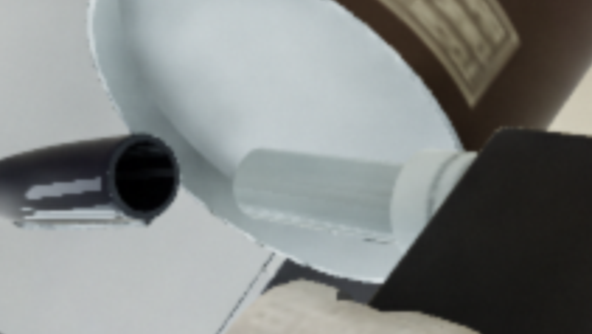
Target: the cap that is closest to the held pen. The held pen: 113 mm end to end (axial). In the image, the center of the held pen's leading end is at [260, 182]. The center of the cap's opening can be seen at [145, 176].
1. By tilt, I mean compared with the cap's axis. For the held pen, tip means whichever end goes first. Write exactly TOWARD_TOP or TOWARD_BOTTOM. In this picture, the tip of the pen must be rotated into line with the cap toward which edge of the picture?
TOWARD_BOTTOM

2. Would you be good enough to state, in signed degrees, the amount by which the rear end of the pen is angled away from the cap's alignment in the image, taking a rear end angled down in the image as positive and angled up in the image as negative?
+8°

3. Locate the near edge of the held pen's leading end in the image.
[233, 184]

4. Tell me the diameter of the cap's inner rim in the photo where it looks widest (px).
71

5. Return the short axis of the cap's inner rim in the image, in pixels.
60

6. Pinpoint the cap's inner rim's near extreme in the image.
[114, 178]

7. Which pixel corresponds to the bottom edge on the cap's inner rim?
[147, 212]

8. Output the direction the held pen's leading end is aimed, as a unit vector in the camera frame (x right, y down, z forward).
[-0.77, -0.02, 0.64]

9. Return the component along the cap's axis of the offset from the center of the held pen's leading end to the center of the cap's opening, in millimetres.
25.5

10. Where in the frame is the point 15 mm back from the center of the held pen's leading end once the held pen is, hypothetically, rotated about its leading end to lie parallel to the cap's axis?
[346, 175]

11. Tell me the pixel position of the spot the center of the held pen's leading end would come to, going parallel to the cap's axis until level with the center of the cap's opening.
[142, 191]
